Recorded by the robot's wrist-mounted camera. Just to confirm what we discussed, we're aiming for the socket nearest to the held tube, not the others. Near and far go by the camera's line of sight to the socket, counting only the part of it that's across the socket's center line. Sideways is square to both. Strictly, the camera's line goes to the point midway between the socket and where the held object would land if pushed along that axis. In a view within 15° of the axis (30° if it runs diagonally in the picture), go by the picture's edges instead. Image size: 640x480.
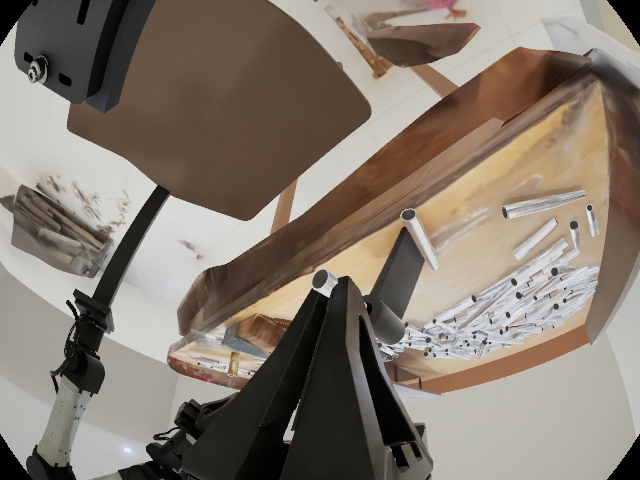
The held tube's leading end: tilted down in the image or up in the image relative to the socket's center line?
Up
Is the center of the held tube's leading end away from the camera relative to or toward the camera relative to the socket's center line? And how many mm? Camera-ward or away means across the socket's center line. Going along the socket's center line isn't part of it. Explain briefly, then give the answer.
Leading end at [361, 308], socket at [365, 310]
Gap along the axis ≈ 10.7 mm
Pushed straight in, it lands at [371, 315]
Its miss has a component of 7.7 px toward the camera
Scale that way ≈ 1.61 px/mm
Offset = 7.7 / 1.61 = 4.8 mm
So: 4.8 mm toward
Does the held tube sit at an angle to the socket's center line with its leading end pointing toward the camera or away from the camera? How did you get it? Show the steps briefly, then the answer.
If it were straight, the held tube would be seen about 36° from end-on
It's seen about 26° from end-on
Its back end leans 36 - 26 = 10° toward the camera, so its leading end points away from the camera
So: Away
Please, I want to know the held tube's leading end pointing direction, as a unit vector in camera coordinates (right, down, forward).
[0.49, 0.47, 0.73]
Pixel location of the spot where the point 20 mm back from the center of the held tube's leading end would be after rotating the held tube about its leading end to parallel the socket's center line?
[339, 290]
